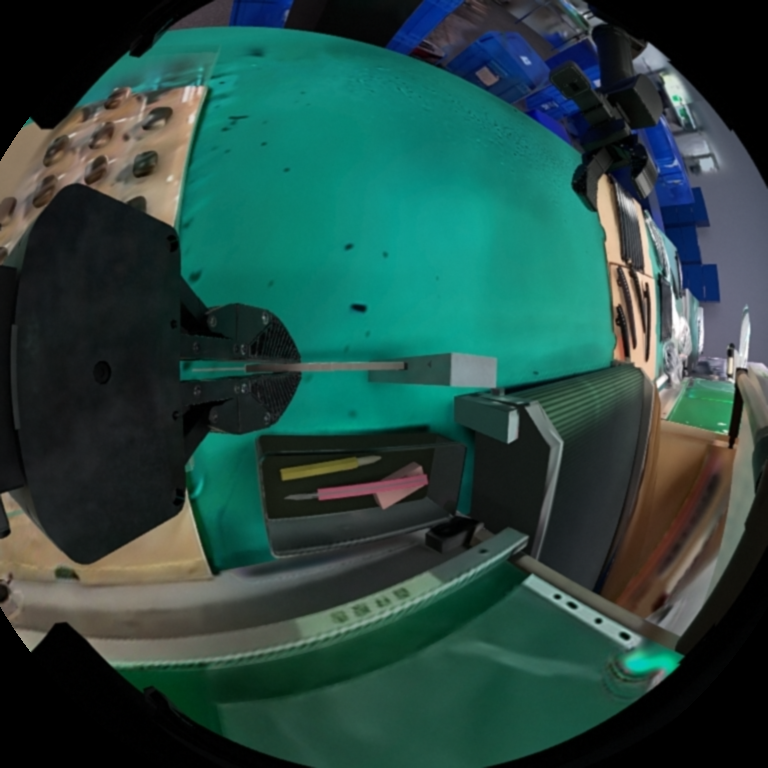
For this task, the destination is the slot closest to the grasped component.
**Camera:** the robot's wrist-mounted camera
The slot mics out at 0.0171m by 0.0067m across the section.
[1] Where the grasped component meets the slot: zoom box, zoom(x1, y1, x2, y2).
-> zoom(340, 320, 450, 430)
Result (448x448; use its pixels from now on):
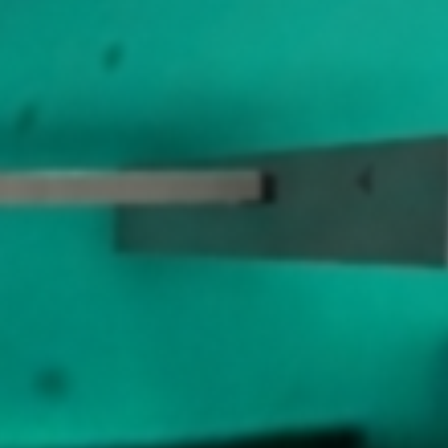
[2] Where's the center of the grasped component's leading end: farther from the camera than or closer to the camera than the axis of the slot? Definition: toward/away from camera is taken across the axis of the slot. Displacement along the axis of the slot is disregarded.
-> closer
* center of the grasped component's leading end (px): (243, 185)
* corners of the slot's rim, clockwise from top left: (230, 170), (276, 166), (275, 203), (228, 205)
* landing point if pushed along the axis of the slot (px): (259, 186)
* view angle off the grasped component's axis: 61°
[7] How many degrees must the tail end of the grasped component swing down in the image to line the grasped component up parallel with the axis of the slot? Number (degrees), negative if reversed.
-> -4
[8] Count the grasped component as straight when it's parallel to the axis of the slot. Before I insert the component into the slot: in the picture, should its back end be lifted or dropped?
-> Lifted
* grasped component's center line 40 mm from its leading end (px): (36, 187)
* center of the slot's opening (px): (252, 186)
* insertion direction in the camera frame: [0.89, 0.03, 0.45]
